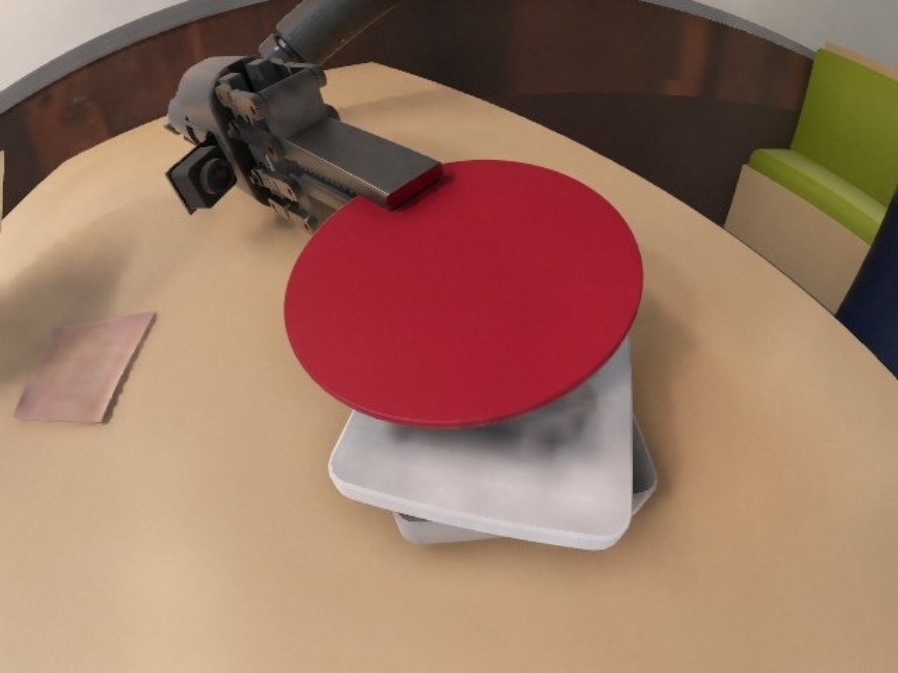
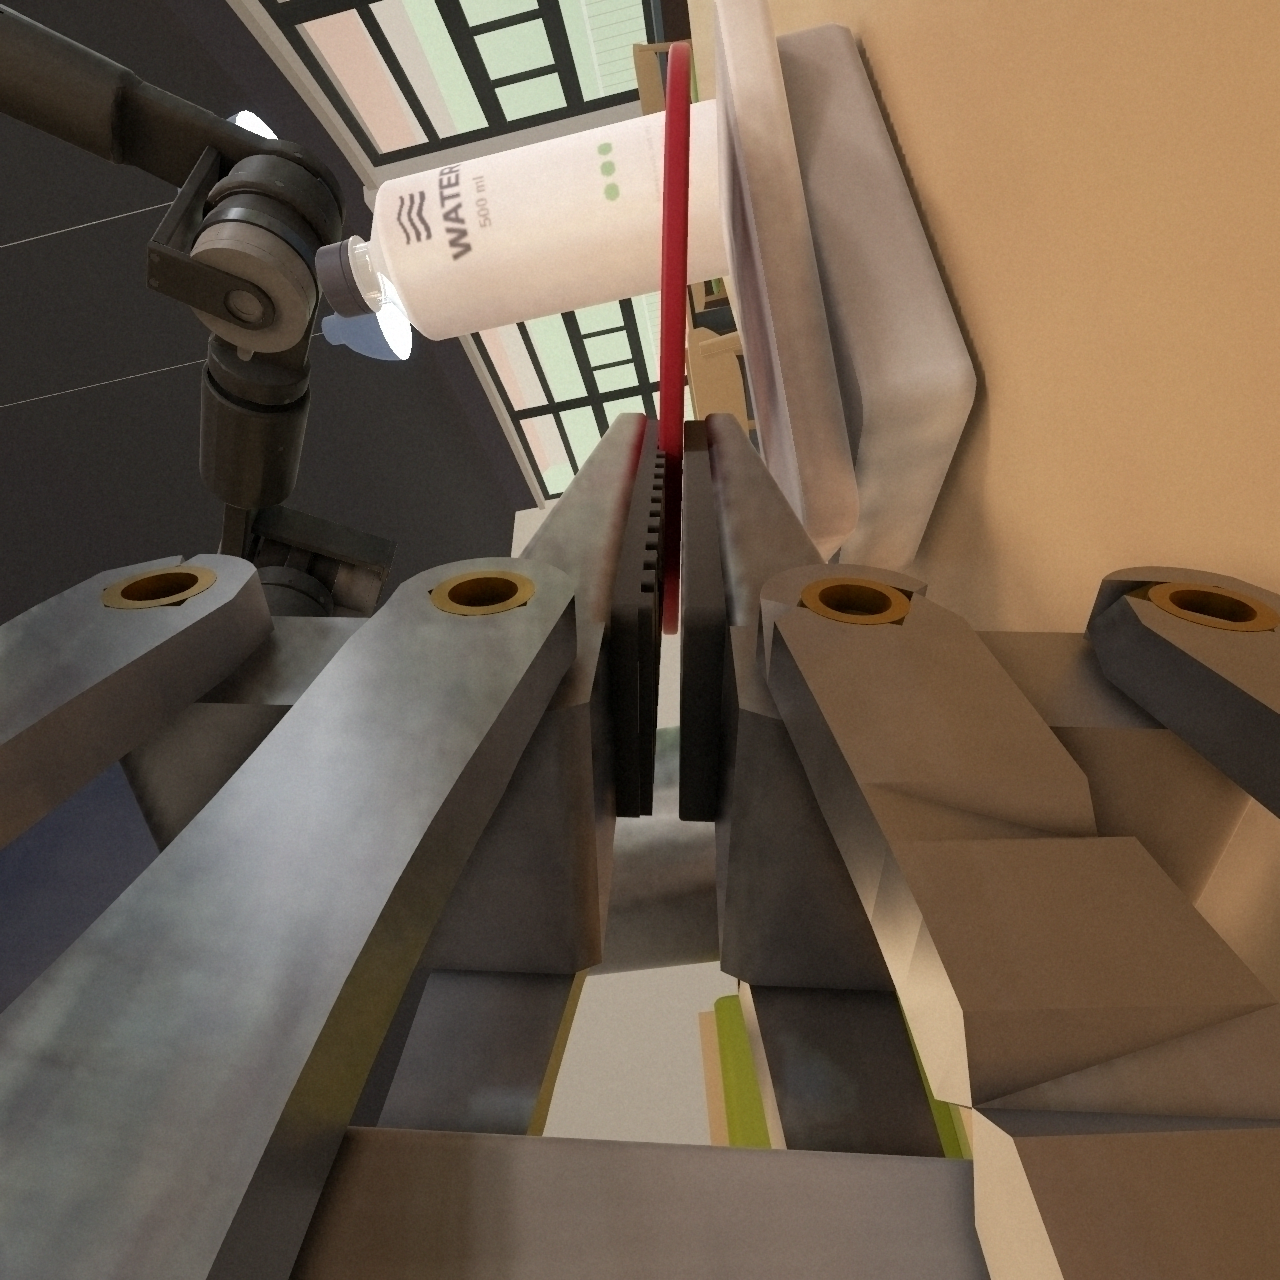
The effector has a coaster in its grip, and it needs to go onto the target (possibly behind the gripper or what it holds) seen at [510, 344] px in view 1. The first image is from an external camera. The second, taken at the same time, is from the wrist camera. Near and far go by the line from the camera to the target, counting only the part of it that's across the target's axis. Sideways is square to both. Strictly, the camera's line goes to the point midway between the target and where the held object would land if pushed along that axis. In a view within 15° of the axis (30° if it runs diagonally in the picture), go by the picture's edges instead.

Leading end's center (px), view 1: [456, 260]
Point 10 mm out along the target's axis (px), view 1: [513, 314]
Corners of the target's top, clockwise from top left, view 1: [440, 236], [623, 261], [632, 545], [315, 479]
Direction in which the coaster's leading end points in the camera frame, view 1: [0.16, 0.59, 0.79]
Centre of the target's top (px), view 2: [754, 337]
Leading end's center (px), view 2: [683, 376]
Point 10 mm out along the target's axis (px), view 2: [704, 348]
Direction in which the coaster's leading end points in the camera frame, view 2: [1.00, 0.02, -0.05]
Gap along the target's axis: 15.1 mm
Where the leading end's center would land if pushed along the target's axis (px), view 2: [768, 358]
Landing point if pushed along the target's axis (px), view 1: [458, 305]

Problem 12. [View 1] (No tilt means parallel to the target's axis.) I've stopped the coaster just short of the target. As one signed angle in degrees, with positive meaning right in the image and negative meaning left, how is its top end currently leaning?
-6°

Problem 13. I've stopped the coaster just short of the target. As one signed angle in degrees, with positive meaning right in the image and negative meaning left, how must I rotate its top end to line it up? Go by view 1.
6°

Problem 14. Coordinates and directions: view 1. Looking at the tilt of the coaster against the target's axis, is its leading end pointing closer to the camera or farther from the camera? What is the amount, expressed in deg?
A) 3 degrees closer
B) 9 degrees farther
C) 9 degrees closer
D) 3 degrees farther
B

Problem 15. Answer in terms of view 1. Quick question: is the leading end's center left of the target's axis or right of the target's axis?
Left

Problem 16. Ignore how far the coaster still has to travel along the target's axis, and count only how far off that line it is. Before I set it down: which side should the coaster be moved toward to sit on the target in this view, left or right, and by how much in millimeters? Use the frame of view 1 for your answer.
Right, 14.0 millimeters

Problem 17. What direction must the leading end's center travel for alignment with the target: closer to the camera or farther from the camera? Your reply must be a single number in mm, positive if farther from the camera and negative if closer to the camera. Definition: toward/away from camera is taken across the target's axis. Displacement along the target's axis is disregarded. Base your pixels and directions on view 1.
-14.5
